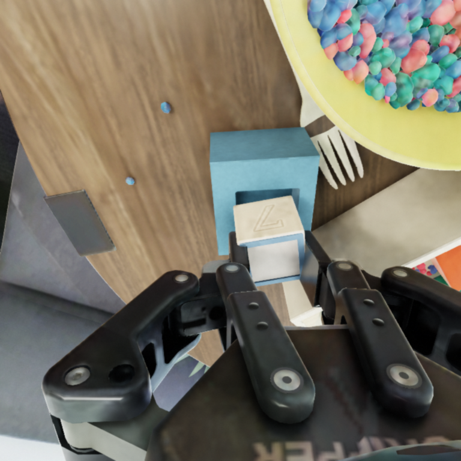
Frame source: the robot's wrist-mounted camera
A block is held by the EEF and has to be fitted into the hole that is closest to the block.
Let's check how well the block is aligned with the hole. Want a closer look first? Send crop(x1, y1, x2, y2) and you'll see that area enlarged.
crop(200, 170, 330, 300)
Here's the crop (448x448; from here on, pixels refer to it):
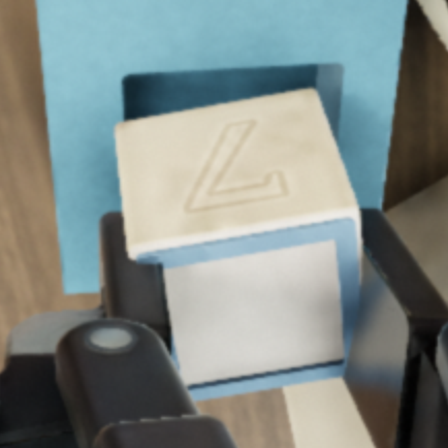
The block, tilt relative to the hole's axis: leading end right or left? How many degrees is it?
Left, 1.3 degrees
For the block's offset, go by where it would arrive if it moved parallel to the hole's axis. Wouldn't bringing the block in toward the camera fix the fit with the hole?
No
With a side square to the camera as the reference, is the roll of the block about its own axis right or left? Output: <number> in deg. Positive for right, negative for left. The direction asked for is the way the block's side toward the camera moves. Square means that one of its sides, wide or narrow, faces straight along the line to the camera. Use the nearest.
+3.8
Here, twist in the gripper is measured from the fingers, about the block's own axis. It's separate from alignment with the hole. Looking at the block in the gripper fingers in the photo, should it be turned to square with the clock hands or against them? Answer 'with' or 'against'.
with
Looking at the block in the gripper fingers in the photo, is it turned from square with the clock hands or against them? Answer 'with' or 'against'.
against
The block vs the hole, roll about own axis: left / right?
Left
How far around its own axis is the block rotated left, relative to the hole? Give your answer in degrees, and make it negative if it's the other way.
+7.8
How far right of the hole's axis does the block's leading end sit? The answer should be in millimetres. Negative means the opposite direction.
-1.6
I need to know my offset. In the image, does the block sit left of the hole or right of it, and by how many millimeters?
Left of it, 1.6 mm
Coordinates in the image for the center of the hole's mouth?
[231, 159]
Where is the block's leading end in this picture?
[225, 182]
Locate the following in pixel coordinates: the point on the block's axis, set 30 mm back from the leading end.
[258, 317]
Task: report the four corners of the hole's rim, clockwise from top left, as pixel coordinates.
[121, 74], [344, 60], [329, 235], [129, 247]
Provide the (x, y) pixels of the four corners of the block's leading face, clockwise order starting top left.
[112, 120], [315, 82], [328, 239], [145, 272]
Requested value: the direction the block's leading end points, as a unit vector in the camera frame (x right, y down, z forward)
[-0.06, -0.62, 0.78]
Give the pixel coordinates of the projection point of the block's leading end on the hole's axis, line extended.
[236, 184]
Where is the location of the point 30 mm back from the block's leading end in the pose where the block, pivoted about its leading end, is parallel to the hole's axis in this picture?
[252, 316]
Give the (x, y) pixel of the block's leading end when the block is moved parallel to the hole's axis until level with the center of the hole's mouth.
[220, 158]
